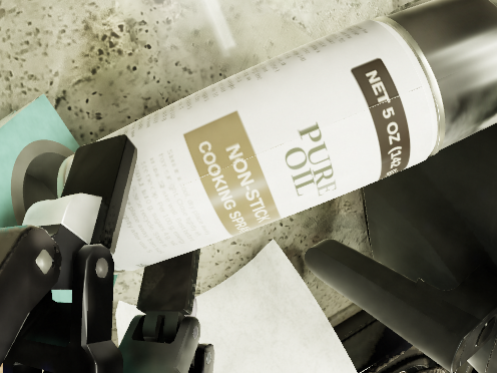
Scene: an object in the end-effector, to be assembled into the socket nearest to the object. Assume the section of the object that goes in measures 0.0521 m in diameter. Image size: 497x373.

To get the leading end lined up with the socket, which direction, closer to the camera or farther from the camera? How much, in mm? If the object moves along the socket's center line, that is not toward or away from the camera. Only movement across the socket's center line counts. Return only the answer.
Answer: 3.0 mm farther
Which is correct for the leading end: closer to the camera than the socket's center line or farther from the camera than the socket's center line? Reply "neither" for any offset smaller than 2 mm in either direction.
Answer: closer
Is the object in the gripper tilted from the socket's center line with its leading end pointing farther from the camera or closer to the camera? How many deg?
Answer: 4° closer
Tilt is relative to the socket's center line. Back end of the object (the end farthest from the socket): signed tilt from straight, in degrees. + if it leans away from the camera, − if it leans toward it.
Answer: 4°
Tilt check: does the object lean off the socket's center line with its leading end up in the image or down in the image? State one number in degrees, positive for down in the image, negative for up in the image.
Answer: 1
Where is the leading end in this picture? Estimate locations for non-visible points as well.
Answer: (96, 214)
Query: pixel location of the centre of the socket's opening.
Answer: (69, 210)
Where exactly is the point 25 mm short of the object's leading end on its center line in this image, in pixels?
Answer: (151, 191)
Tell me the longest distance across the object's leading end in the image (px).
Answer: 126
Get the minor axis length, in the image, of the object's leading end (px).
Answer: 59
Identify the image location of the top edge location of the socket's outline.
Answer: (46, 152)
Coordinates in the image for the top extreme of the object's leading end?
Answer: (72, 156)
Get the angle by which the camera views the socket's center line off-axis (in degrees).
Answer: 55
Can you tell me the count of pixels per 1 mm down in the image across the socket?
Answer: 2.3
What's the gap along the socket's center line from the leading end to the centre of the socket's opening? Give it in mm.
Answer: 14.2 mm
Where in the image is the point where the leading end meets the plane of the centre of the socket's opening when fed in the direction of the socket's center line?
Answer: (70, 224)
